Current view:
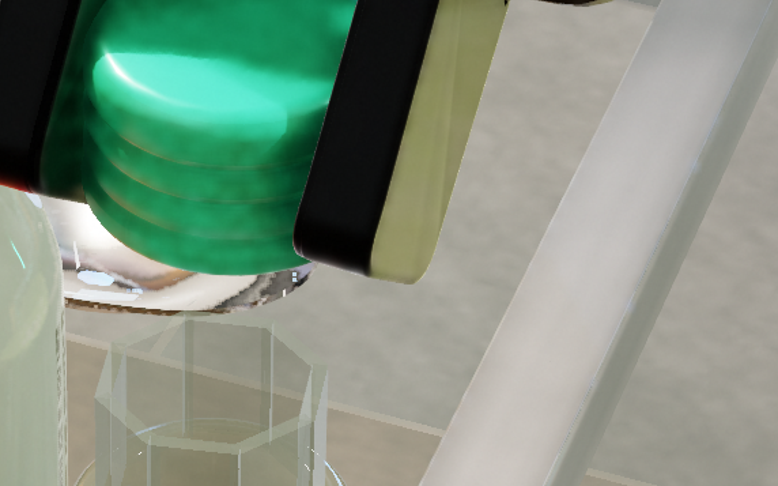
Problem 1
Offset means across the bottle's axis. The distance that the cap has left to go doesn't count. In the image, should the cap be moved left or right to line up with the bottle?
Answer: Left
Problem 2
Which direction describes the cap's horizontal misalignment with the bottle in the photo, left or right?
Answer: Right
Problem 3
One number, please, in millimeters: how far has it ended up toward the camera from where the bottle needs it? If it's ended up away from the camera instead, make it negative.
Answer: -10.5 mm
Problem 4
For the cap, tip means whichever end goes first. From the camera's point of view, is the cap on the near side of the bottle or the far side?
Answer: The far side.
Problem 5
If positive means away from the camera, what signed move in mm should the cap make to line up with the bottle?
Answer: -10.5 mm
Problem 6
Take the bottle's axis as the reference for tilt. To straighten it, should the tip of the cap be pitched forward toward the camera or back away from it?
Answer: The tip should be pitched forward toward the camera.
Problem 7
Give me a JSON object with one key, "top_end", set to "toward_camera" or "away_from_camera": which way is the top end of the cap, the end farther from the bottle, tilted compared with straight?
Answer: {"top_end": "toward_camera"}
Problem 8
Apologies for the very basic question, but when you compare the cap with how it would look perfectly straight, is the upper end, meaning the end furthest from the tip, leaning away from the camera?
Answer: No
